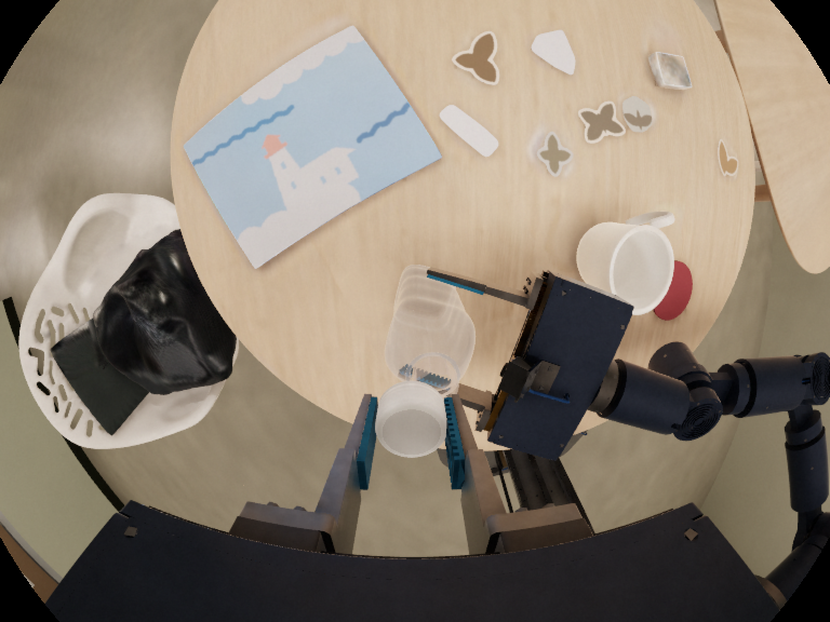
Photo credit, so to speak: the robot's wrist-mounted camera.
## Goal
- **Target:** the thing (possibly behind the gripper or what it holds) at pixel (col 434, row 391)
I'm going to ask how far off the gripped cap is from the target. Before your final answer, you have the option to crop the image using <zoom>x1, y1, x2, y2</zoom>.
<zoom>340, 300, 500, 460</zoom>
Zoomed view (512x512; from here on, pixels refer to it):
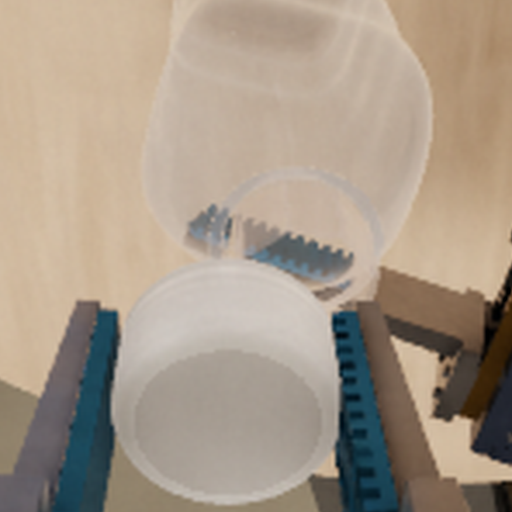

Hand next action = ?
Tilt the gripped cap's rear end 2 degrees further from the camera, pivoting on its leading end. Move the gripped cap 12.7 mm to the right and 5.3 mm further from the camera. Then guide it straight on.

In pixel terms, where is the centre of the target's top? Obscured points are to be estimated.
(302, 292)

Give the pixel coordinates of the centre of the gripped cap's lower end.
(227, 341)

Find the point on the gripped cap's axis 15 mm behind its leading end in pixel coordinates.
(227, 398)

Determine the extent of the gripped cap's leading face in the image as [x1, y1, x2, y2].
[126, 253, 328, 420]

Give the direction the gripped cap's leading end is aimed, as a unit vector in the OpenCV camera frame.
[-0.01, -0.29, 0.96]

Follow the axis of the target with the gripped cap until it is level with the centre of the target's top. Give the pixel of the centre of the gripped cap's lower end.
(228, 270)

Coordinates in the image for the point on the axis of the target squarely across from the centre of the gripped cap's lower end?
(309, 364)
